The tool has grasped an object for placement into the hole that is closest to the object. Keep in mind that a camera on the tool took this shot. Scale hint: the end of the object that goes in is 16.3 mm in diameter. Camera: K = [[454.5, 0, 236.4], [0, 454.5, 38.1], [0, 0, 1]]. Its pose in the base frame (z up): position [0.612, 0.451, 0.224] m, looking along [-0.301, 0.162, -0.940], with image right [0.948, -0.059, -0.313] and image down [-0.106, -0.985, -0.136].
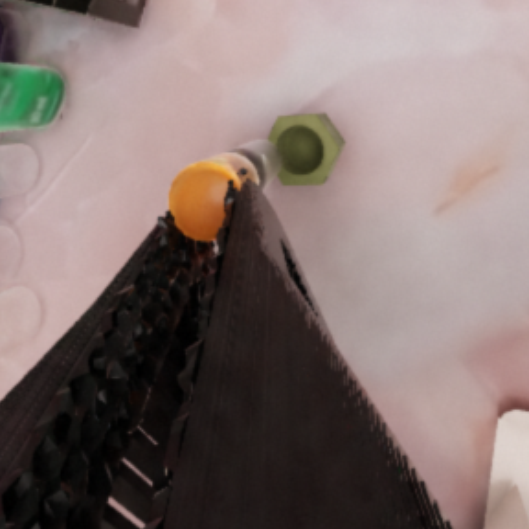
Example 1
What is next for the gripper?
Swing the object's tail end 7° left, pivoting on its leading end. Shift the object 12.7 mm right and 3.1 mm up in the image. Then guide it straight in.

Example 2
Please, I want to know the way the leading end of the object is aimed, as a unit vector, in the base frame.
[-0.12, -0.01, -0.99]

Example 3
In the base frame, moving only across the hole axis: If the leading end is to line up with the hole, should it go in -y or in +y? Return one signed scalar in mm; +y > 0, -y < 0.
2.3

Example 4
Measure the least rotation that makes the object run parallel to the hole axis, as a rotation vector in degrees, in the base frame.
[0, -7, 0]

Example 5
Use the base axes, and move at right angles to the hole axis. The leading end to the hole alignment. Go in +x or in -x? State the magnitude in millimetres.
+x, 12.8 mm

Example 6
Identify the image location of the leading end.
[262, 160]

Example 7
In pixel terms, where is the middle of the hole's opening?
[299, 150]

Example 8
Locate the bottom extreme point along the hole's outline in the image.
[299, 175]

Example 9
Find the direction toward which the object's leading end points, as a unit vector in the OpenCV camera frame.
[0.20, 0.16, 0.97]

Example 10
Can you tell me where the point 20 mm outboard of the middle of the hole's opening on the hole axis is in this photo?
[289, 155]

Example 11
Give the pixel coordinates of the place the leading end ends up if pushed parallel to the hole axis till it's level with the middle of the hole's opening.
[269, 156]
